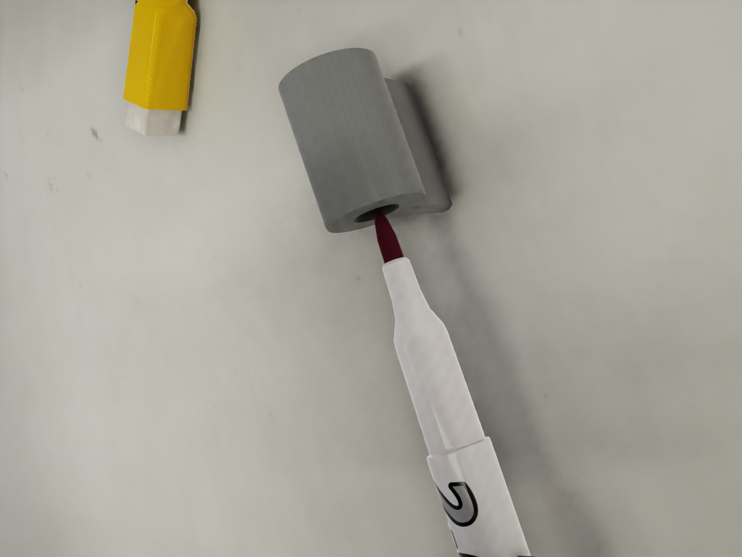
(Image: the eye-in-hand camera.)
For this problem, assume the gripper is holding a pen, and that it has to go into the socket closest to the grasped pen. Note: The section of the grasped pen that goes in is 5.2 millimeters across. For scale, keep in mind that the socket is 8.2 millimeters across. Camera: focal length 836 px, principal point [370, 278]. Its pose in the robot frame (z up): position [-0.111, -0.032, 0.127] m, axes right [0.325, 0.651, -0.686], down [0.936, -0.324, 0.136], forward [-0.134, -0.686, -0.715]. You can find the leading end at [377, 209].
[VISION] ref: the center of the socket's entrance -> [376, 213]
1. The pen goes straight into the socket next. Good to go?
No. Shift the pen 5 mm farther from the camera. Then push it straight in.

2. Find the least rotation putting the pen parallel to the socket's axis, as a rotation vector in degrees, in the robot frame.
[0, 1, 0]

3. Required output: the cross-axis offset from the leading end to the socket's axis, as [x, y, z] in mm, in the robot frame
[0.0, -3.8, -3.8]

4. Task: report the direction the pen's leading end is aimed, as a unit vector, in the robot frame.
[-1.00, 0.00, -0.01]

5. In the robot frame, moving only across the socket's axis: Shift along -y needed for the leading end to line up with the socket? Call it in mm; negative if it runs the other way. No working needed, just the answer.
4
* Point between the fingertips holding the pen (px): [477, 554]
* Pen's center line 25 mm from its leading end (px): [426, 354]
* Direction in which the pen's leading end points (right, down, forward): [-0.31, -0.94, 0.14]
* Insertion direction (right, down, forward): [-0.32, -0.94, 0.13]
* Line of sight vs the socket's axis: 78°
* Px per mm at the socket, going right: 5.9

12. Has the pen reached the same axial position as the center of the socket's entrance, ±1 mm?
Yes
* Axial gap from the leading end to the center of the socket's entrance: 0 mm
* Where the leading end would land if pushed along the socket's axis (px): [376, 206]
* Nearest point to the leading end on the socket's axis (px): [377, 216]
